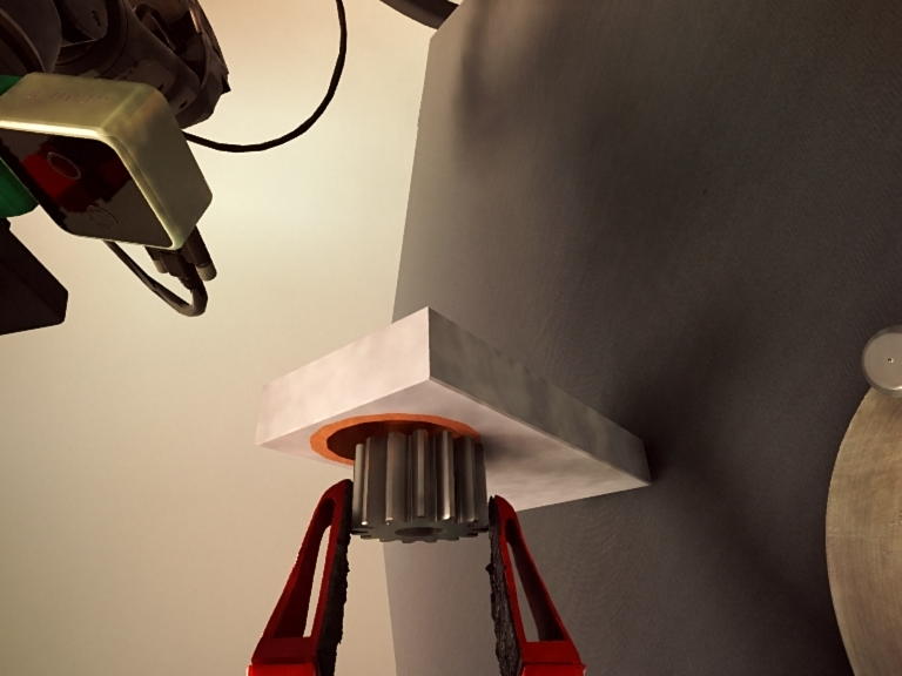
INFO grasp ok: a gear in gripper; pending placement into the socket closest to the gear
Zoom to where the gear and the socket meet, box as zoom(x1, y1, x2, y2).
zoom(220, 310, 550, 640)
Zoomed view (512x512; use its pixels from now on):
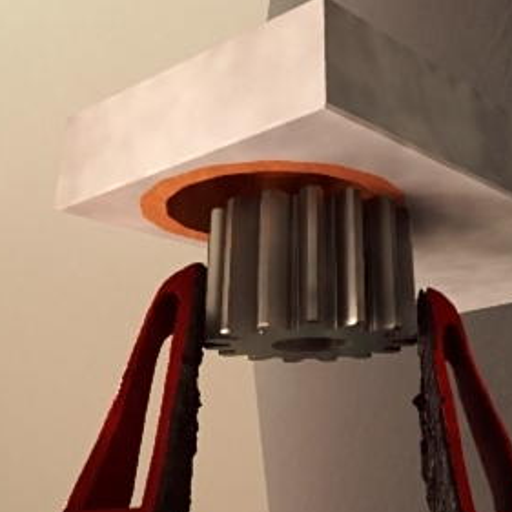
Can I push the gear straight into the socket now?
No. Shift the gear 7.4 mm to the left and 5.9 mm toward the viewer. Then guide it straight in.
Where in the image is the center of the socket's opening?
[274, 209]
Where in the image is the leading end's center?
[310, 219]
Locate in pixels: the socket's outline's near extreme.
[272, 170]
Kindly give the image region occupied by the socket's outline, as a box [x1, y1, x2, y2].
[166, 171, 380, 240]
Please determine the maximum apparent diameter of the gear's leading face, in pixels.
201 px
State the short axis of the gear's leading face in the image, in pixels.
63 px
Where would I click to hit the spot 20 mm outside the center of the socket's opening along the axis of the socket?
[273, 310]
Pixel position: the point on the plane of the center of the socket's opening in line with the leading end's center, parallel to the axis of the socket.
[310, 218]
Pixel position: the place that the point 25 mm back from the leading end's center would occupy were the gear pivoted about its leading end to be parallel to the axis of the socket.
[312, 343]
